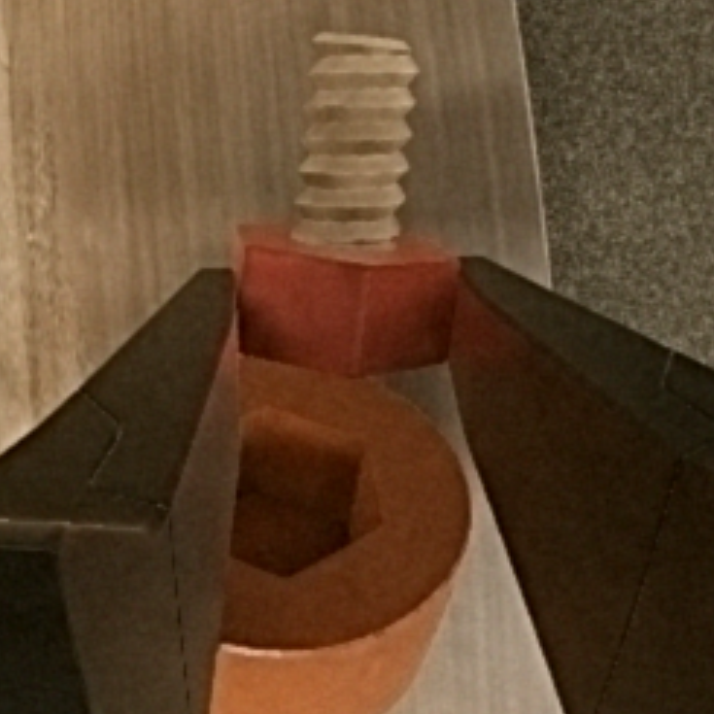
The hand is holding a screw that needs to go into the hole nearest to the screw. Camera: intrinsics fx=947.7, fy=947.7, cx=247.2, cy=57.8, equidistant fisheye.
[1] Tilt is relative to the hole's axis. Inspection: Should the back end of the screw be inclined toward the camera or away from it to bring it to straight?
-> The back end should be inclined 25° toward the camera.

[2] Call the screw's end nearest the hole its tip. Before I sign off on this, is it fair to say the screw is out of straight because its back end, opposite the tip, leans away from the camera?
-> Yes

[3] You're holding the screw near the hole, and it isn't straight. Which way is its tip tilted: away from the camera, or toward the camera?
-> toward

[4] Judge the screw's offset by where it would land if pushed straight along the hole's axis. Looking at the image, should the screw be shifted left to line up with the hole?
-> Yes

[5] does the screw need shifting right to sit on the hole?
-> no

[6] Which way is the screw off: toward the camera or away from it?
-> Toward the camera, 6 mm.

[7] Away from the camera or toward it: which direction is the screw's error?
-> Toward the camera.

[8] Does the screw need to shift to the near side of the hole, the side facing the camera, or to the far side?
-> far
